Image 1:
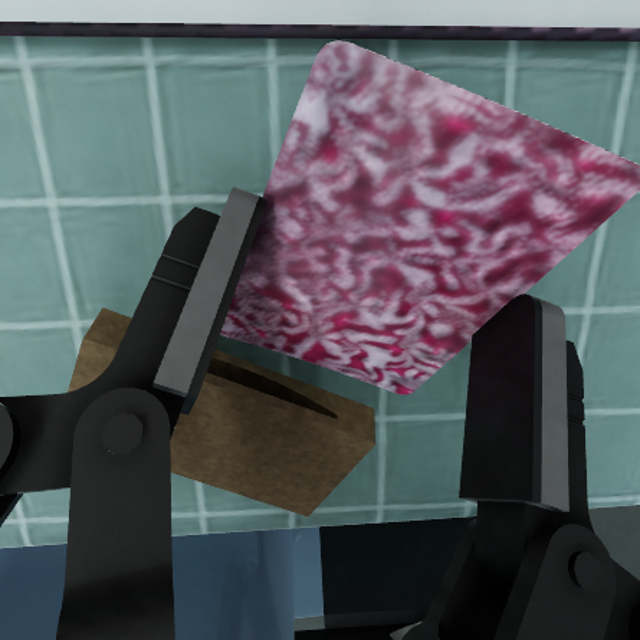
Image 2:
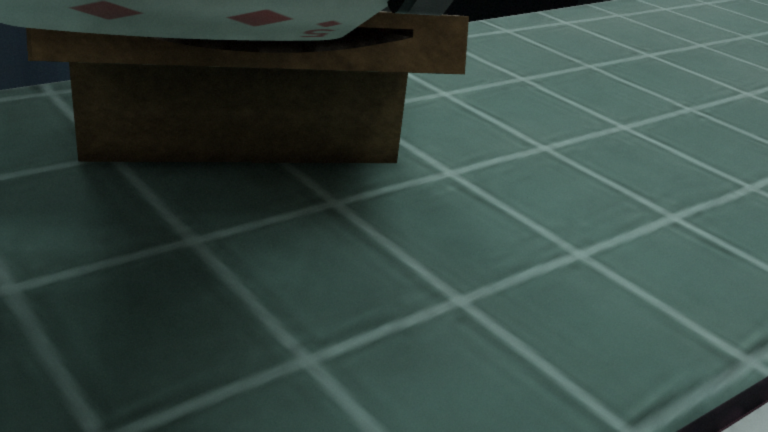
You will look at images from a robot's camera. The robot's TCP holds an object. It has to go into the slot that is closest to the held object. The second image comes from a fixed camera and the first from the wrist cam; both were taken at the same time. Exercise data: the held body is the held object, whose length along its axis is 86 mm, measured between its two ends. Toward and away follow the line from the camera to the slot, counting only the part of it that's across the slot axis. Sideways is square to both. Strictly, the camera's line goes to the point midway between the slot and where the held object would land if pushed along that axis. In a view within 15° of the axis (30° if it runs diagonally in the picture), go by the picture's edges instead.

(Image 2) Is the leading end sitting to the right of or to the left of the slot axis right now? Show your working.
Leading end at [179, 34], slot at [261, 37]
Gap along the axis ≈ 14.9 mm
Pushed straight in, it lands at [181, 31]
Its miss has a component of 80.0 px to the left
Scale that way ≈ 5.29 px/mm
Offset = 80.0 / 5.29 = 15.1 mm
Answer: Left
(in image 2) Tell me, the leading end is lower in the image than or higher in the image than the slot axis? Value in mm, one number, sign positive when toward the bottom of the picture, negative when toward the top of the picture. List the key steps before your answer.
Leading end at [179, 34], slot at [261, 37]
Gap along the axis ≈ 14.9 mm
Pushed straight in, it lands at [181, 31]
Its miss has a component of 6.9 px toward the top of the picture
Scale that way ≈ 5.33 px/mm
Offset = 6.9 / 5.33 = 1.3 mm
Answer: -1.3
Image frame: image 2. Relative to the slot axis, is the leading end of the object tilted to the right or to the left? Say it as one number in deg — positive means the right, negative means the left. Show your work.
Leading end at [179, 34]
20 mm back along its center line: [184, 13]
If it were straight, that would be at [175, 40]
The difference has a component of 10.3 px to the right
At about 6.91 px/mm, that's 10.3 / 6.91 = 1.5 mm
Its rear end leans asin(1.5 / 20) = 4° that way, so its leading end points to the left
Answer: -4
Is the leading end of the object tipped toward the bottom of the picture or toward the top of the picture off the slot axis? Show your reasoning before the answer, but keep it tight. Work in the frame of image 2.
Leading end at [179, 34]
20 mm back along its center line: [184, 13]
If it were straight, that would be at [175, 40]
The difference has a component of 27.1 px toward the top of the picture
At about 6.91 px/mm, that's 27.1 / 6.91 = 3.9 mm
Its rear end leans asin(3.9 / 20) = 11° that way, so its leading end points toward the bottom of the picture
Answer: Down
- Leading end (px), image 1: [311, 363]
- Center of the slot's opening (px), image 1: [240, 375]
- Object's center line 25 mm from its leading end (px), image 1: [346, 315]
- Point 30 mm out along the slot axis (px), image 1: [281, 304]
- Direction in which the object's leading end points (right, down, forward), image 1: [-0.33, 0.64, 0.69]
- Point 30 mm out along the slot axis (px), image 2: [275, 46]
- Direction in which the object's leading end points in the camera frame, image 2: [-0.28, -0.05, 0.96]
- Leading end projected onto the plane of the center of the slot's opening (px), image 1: [289, 395]
